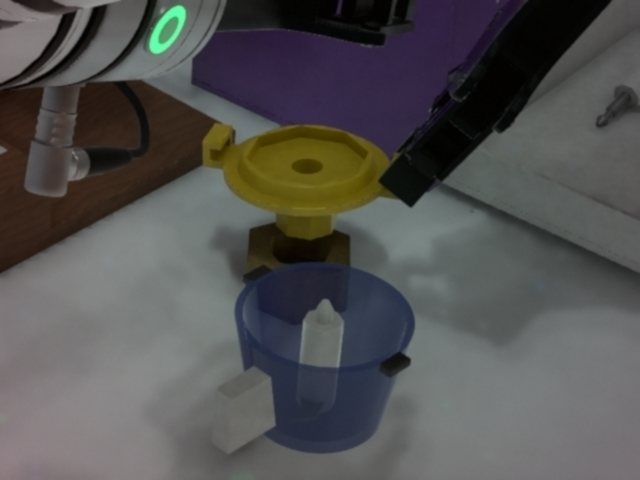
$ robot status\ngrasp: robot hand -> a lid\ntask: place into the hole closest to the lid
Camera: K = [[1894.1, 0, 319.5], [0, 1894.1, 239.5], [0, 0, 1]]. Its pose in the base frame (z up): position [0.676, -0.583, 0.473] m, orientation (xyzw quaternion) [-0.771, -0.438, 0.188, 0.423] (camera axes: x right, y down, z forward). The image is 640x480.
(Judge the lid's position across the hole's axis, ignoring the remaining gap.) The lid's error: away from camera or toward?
Away from the camera.

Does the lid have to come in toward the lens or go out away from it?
in

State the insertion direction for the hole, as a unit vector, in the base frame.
[0.00, 0.00, -1.00]

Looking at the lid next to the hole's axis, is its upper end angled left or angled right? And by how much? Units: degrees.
left, 4 deg

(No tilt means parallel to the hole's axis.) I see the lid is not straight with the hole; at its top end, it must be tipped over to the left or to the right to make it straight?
It must be tipped to the right.

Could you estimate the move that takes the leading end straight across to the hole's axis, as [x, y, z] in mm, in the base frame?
[10.0, -9.7, 0.0]

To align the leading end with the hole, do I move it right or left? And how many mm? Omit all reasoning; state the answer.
left, 2.0 mm

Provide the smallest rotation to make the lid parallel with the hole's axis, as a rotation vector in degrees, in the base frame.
[-1, 5, 0]

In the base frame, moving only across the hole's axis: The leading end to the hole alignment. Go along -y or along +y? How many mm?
-y, 9.7 mm
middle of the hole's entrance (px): (299,248)
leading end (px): (306,224)
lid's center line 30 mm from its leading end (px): (307,161)
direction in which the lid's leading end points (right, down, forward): [-0.02, 0.85, 0.52]
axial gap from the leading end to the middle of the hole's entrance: 2.9 mm
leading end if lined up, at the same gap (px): (300,242)
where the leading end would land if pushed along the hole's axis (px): (305,229)
